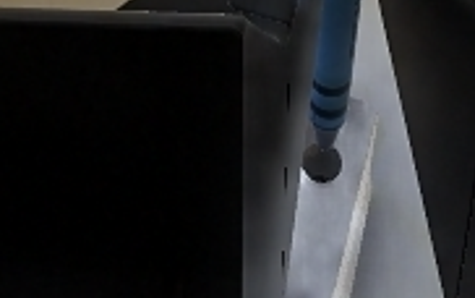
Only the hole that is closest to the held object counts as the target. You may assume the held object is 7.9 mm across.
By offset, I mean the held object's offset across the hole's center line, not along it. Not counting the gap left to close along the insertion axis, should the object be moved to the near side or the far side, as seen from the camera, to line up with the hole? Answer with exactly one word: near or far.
far
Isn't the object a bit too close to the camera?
Yes
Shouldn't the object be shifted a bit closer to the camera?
No
